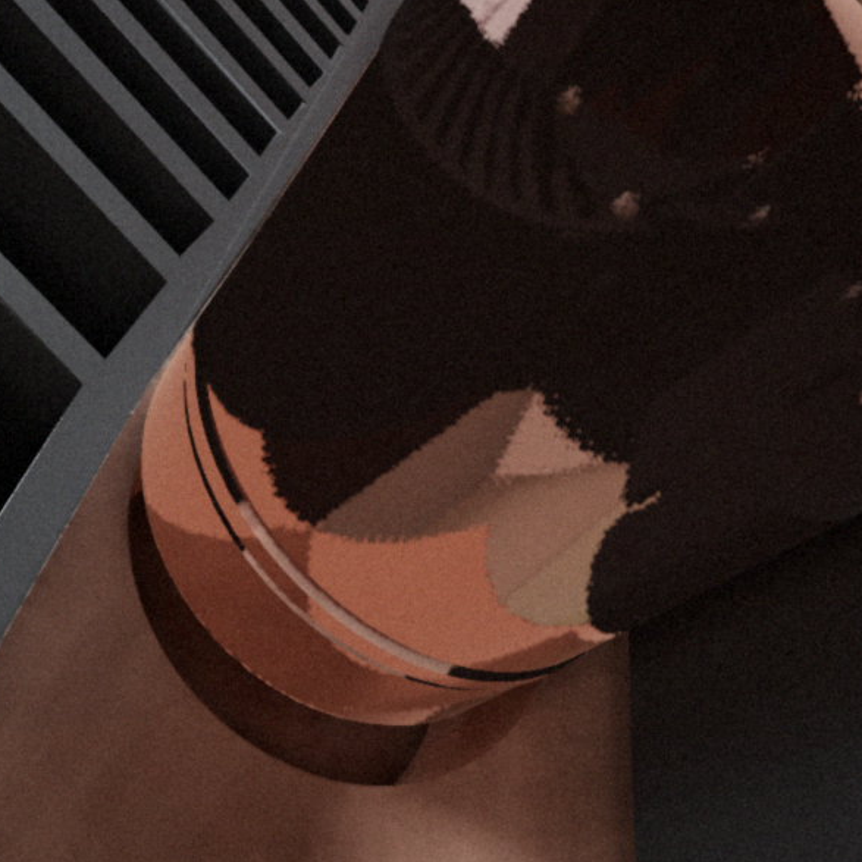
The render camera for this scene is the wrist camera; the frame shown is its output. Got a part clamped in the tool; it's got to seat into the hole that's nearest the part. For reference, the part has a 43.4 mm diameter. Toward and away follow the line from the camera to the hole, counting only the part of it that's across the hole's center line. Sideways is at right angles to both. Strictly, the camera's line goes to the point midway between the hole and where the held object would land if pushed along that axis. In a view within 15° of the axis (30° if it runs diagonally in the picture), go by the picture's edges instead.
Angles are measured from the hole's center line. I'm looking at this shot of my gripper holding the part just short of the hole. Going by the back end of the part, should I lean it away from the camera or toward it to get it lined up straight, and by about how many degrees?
Toward the camera, 4°

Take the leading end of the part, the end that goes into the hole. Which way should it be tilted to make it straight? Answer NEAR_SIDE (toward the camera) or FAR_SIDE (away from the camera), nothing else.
FAR_SIDE

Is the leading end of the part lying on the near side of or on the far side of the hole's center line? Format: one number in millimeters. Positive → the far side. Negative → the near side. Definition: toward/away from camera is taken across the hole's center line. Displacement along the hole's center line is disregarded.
0

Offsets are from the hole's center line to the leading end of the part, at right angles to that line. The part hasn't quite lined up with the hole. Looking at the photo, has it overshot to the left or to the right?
It has overshot to the left.

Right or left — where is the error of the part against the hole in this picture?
Left

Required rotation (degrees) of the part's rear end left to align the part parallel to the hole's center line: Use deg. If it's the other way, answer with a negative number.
3

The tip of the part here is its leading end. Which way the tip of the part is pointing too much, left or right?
It points too much to the left.

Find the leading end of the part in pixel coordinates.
[356, 499]

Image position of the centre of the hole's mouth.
[364, 536]

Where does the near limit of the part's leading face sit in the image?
[210, 645]

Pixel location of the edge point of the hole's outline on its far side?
[471, 423]

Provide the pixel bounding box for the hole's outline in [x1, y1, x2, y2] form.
[127, 349, 553, 784]

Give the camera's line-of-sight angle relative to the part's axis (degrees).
43

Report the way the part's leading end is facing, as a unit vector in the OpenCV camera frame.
[-0.54, 0.54, 0.64]

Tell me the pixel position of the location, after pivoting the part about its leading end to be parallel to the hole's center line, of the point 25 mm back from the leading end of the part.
[499, 346]

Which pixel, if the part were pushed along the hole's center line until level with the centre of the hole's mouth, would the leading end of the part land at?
[344, 512]

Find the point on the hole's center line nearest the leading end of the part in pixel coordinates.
[377, 523]
